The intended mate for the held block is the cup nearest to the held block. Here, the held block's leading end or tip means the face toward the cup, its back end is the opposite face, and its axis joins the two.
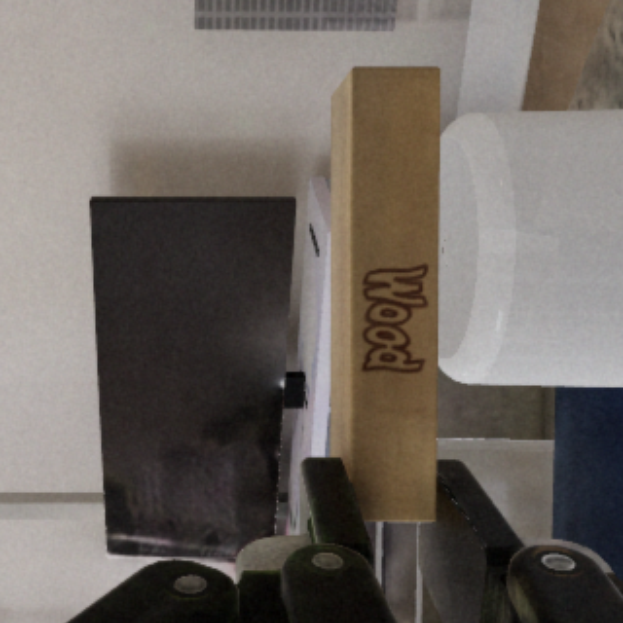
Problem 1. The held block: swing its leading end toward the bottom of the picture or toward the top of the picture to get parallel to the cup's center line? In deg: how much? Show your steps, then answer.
Leading end at [421, 295]
10 mm back along its center line: [364, 295]
If it were straight, that would be at [364, 295]
The difference has a component of 0.4 px toward the bottom of the picture
At about 5.69 px/mm, that's 0.4 / 5.69 = 0.1 mm
Its back end leans asin(0.1 / 10) = 1° that way, so its leading end points toward the top of the picture
Answer: Down, 1°
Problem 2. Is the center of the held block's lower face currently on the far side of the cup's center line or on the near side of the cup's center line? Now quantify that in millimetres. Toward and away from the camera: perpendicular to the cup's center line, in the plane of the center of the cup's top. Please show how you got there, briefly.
Leading end at [421, 295], cup at [444, 249]
Gap along the axis ≈ 1.4 mm
Pushed straight on, it lands at [429, 295]
Its miss has a component of 14.2 px to the far side
Scale that way ≈ 1.56 px/mm
Offset = 14.2 / 1.56 = 9.1 mm
Answer: Far side, 9.1 mm
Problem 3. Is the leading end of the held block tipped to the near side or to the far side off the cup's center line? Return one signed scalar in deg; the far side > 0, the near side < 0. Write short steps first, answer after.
Leading end at [421, 295]
10 mm back along its center line: [364, 295]
If it were straight, that would be at [364, 295]
The difference has a component of 0.1 px to the far side
At about 1.08 px/mm, that's 0.1 / 1.08 = 0.1 mm
Its back end leans asin(0.1 / 10) = 1° that way, so its leading end points to the near side
Answer: -1
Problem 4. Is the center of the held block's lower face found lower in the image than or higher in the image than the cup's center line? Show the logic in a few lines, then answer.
Leading end at [421, 295], cup at [444, 249]
Gap along the axis ≈ 1.4 mm
Pushed straight on, it lands at [429, 295]
Its miss has a component of 46.2 px toward the bottom of the picture
Scale that way ≈ 5.87 px/mm
Offset = 46.2 / 5.87 = 7.9 mm
Answer: Lower
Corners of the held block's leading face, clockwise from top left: [407, 94], [441, 65], [437, 523], [404, 487]
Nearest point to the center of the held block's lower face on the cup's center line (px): [436, 249]
